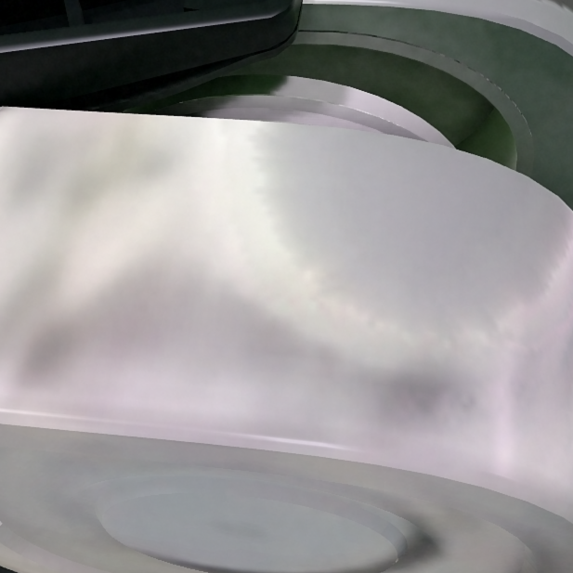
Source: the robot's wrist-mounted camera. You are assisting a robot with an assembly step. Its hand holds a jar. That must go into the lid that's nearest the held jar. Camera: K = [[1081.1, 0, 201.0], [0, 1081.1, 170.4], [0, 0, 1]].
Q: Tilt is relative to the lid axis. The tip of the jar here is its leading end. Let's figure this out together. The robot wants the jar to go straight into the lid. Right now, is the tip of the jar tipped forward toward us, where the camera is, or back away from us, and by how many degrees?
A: Back away from us, 2 degrees.

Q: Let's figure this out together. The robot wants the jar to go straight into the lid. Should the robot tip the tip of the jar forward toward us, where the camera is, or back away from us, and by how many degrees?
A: Forward toward us, 2 degrees.

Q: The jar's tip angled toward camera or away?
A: away

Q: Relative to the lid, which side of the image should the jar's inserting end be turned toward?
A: Left

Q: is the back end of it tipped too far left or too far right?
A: left

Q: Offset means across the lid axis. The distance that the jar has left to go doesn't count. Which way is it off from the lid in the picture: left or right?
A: Left

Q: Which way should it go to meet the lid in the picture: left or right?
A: Right
